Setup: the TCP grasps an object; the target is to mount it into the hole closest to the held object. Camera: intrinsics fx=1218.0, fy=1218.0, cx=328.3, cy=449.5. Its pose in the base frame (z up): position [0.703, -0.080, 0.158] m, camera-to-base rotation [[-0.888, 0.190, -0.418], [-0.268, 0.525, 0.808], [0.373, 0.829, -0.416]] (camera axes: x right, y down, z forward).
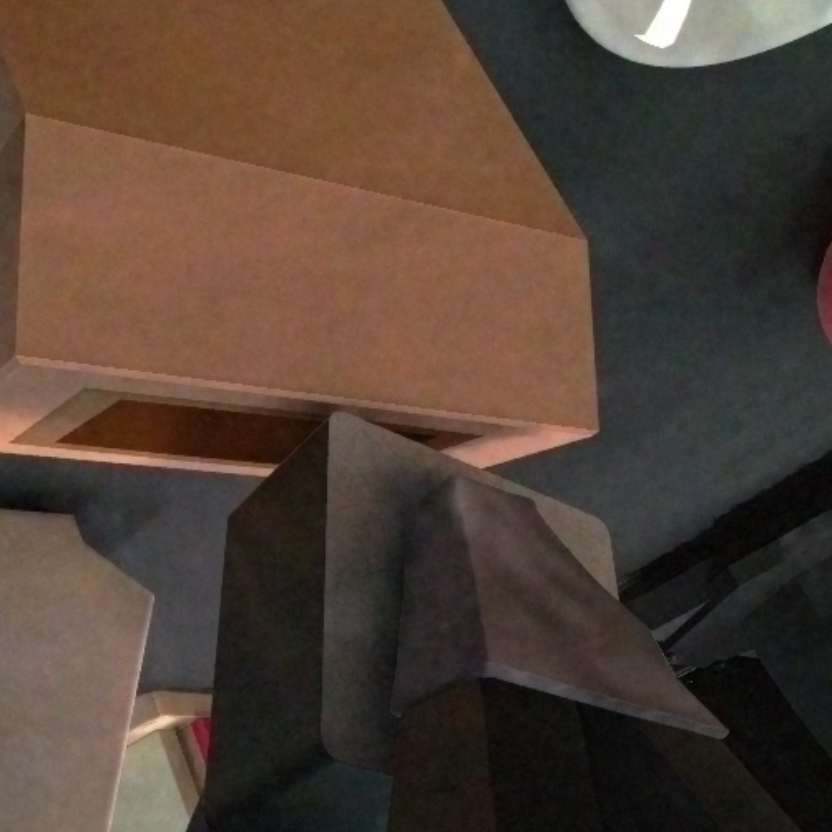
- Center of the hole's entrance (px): (246, 439)
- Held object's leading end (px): (418, 513)
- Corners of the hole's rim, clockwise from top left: (52, 443), (122, 397), (441, 435), (340, 471)
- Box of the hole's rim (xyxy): [52, 397, 441, 471]
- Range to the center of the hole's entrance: 13.9 cm
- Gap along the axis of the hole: 9 mm
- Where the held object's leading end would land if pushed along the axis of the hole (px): (416, 434)

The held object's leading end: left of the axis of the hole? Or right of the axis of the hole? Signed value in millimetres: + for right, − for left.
19

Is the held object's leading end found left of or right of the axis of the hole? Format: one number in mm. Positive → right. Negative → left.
19

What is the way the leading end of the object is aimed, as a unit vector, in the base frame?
[-0.42, 0.07, -0.90]

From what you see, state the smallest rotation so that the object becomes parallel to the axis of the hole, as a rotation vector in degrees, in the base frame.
[-22, -9, 10]

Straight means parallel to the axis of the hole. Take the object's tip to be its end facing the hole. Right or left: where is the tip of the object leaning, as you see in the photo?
right

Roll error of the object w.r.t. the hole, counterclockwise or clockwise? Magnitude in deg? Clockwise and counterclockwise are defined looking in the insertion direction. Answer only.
Clockwise, 3 deg

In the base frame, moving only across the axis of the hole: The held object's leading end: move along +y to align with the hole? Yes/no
Yes

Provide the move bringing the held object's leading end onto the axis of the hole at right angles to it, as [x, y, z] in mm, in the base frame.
[16.7, 6.7, -7.4]

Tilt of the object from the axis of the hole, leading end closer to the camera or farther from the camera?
Farther

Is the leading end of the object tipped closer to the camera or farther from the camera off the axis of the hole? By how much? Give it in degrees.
Farther, 25 deg
